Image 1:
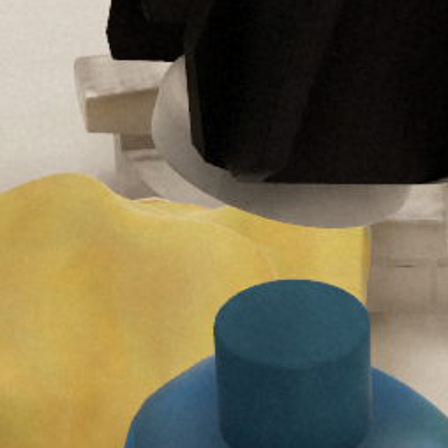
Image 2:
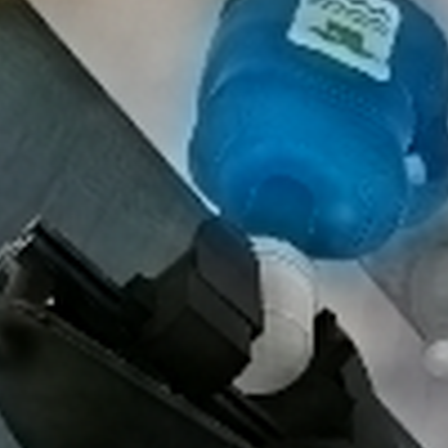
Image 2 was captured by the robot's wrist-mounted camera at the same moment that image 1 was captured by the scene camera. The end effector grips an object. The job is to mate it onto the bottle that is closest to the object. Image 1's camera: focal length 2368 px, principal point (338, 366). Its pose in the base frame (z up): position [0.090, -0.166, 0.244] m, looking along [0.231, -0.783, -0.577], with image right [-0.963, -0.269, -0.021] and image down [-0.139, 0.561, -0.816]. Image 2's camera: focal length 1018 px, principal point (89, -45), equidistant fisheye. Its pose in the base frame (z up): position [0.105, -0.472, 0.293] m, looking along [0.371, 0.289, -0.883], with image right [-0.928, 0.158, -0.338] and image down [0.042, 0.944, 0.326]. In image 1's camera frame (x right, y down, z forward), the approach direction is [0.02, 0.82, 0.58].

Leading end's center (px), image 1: (280, 160)
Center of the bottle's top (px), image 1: (292, 319)
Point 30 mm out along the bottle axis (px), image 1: (281, 44)
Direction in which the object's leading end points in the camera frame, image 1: [-0.26, 0.82, 0.51]
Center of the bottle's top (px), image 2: (273, 235)
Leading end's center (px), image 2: (255, 289)
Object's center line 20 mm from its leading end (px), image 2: (259, 342)
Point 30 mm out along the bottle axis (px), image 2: (243, 322)
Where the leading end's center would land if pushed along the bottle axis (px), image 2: (272, 238)
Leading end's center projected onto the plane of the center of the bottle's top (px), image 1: (286, 324)
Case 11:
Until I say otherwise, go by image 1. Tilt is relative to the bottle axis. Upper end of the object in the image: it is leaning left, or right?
right
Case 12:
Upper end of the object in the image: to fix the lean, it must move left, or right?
left
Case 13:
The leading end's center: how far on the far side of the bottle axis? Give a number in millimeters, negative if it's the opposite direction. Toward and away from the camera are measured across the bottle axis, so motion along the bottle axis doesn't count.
-0.7
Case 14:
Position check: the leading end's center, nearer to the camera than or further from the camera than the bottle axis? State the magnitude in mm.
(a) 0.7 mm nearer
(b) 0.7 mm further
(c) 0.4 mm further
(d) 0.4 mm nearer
a
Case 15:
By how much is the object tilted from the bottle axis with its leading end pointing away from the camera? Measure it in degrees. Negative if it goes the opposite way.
-3
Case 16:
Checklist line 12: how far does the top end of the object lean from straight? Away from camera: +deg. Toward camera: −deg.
3°
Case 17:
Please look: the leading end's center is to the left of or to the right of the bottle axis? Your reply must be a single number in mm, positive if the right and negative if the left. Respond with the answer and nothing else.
-0.5
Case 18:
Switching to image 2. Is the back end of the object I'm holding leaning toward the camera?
Yes.
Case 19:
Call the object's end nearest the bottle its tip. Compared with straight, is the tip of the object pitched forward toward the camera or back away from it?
The tip is pitched back away from the camera.
